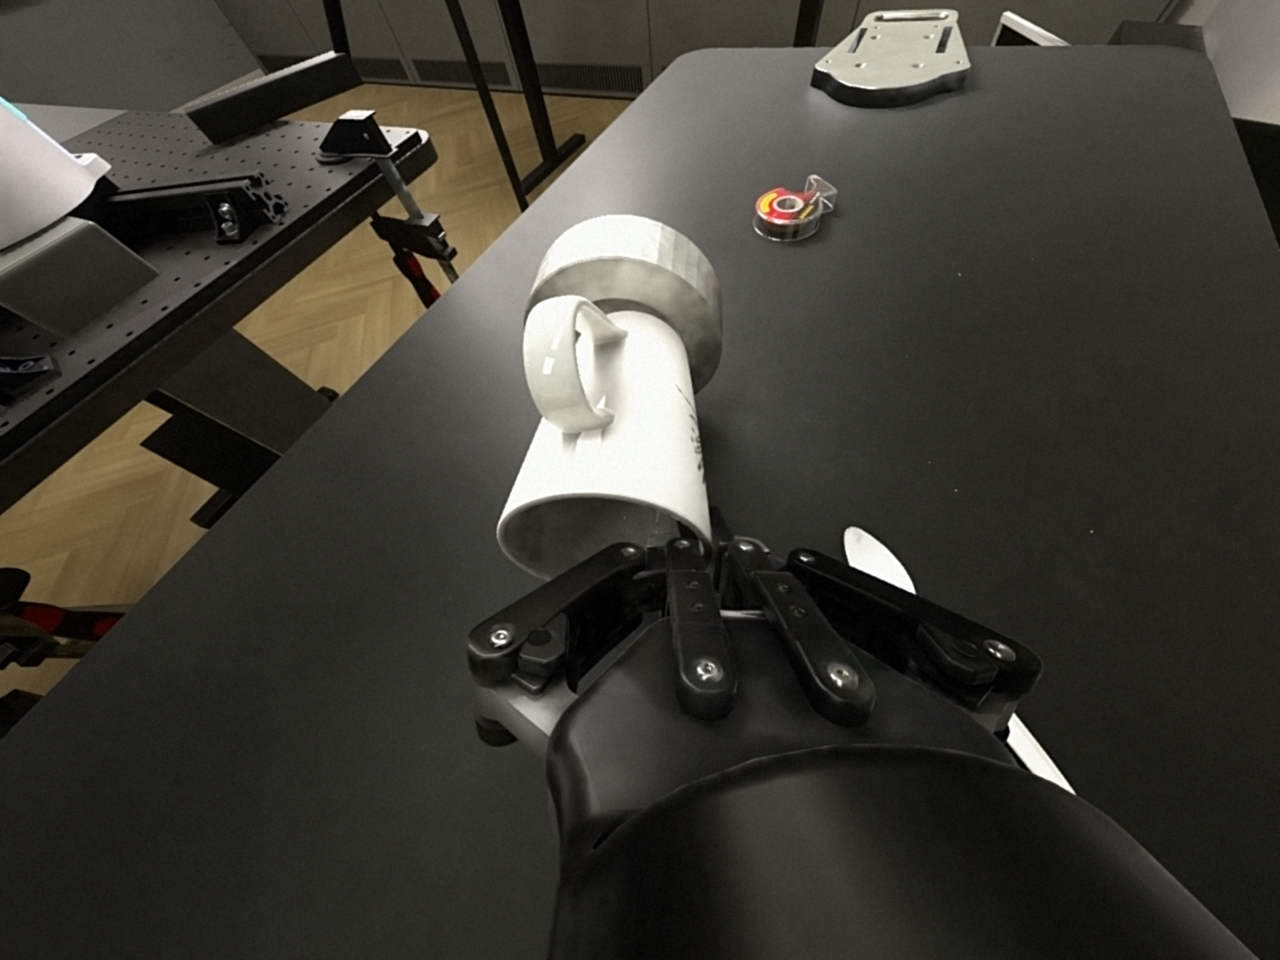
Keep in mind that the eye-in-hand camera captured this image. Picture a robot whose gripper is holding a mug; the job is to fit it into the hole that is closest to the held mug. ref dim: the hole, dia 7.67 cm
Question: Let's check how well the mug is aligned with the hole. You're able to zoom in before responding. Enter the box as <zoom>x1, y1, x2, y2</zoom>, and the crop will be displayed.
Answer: <zoom>440, 270, 880, 710</zoom>
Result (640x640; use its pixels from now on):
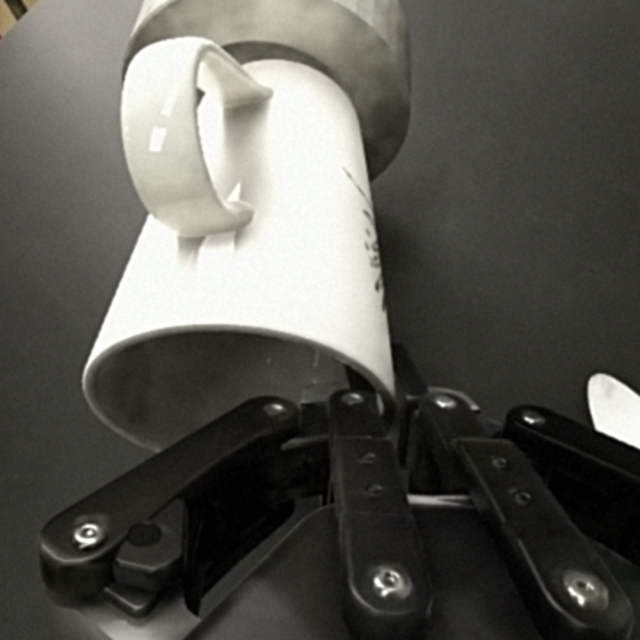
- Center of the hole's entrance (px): (265,120)
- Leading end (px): (277,138)
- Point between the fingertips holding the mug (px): (367,370)
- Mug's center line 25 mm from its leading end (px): (272,176)
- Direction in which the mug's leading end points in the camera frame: [0.07, -0.79, 0.61]
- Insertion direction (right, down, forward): [0.10, -0.89, 0.45]
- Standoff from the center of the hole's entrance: 0.0100 m
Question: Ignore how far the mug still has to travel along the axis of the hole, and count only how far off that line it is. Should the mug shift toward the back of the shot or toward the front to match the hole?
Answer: Toward the back
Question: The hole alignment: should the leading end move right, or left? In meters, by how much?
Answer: 0.0062 m left
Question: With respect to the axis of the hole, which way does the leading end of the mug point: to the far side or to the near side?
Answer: Far side
